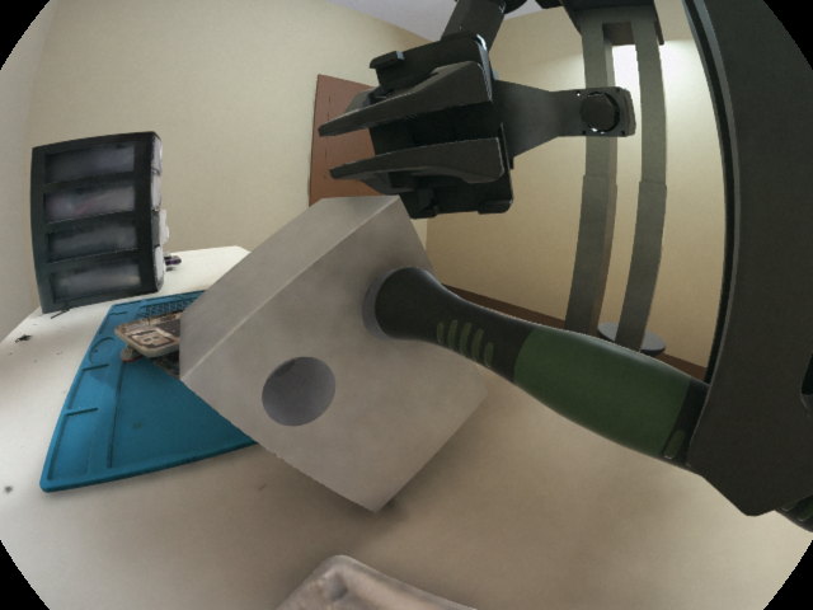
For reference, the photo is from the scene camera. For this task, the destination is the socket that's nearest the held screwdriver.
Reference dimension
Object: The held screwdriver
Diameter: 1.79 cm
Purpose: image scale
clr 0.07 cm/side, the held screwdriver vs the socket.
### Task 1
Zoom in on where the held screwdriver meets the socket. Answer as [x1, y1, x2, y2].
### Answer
[280, 120, 650, 490]
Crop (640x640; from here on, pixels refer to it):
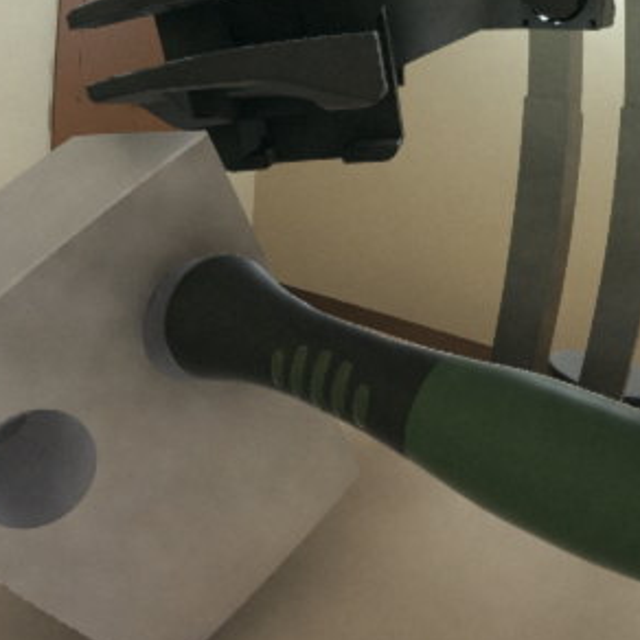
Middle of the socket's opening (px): [197, 321]
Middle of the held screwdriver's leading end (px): [209, 313]
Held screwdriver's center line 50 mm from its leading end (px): [553, 460]
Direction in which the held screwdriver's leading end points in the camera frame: [-0.61, -0.26, 0.75]
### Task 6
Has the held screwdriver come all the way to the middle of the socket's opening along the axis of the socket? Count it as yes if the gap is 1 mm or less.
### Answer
No
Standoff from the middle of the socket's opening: 4 mm
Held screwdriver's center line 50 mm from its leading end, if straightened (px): [552, 459]
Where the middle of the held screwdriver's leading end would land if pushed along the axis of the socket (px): [191, 305]
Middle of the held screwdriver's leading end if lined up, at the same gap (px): [215, 329]
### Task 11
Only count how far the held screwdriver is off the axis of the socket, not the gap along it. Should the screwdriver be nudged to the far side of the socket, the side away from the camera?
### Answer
Yes
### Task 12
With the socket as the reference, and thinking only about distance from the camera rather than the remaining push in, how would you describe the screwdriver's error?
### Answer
Closer to the camera than the target
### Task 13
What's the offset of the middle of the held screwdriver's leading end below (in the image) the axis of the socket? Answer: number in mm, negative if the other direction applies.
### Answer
-2
